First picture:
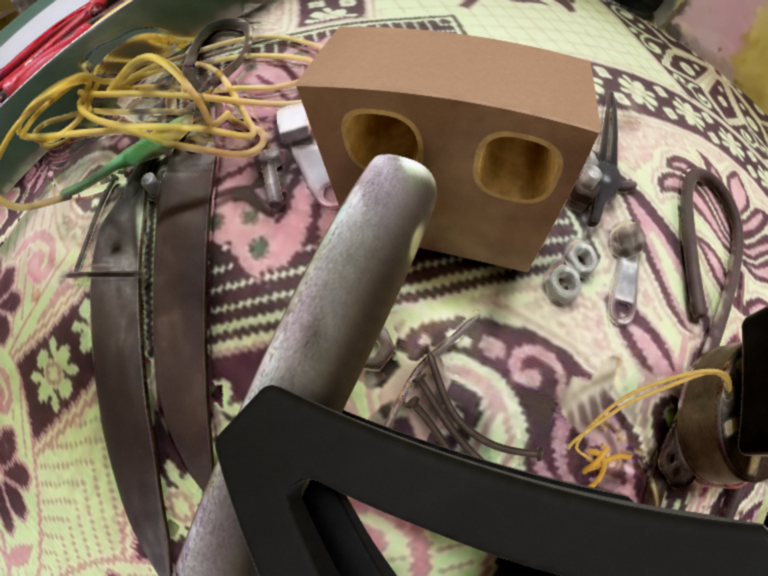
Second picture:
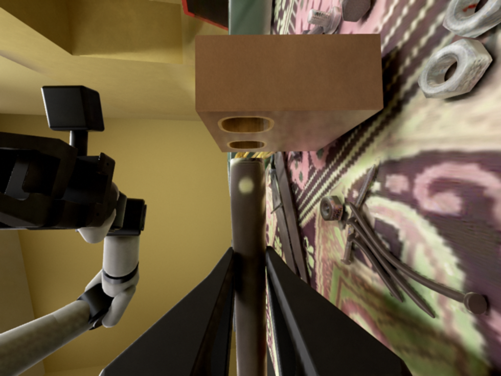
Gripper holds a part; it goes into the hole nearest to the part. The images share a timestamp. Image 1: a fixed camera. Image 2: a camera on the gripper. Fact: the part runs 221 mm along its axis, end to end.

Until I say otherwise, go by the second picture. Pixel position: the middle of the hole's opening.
(246, 145)
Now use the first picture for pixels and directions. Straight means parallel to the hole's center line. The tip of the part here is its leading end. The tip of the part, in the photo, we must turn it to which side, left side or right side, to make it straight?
left
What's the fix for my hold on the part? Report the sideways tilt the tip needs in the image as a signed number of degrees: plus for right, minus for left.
-6.3°
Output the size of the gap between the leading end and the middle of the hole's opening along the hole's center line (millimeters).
9.3 mm
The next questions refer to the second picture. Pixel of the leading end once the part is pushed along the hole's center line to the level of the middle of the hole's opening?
(247, 141)
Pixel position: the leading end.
(247, 158)
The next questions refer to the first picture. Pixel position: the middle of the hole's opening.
(382, 145)
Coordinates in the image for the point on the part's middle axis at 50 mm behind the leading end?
(299, 398)
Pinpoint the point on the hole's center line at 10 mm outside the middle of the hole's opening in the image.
(369, 177)
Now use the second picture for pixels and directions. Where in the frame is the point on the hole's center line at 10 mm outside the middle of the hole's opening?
(247, 162)
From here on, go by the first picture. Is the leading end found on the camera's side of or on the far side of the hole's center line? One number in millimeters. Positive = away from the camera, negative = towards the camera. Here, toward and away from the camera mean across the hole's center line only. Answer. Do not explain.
-2.4
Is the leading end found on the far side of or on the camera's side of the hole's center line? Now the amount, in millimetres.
camera's side, 2.4 mm
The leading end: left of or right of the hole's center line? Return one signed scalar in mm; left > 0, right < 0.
-7.7
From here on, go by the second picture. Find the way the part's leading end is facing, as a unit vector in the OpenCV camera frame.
[-0.02, -1.00, -0.08]
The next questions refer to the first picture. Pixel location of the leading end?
(405, 180)
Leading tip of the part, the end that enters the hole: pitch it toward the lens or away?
Away
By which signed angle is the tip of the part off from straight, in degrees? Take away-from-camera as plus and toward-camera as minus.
-2.6°
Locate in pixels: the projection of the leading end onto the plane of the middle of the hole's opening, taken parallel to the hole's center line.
(415, 151)
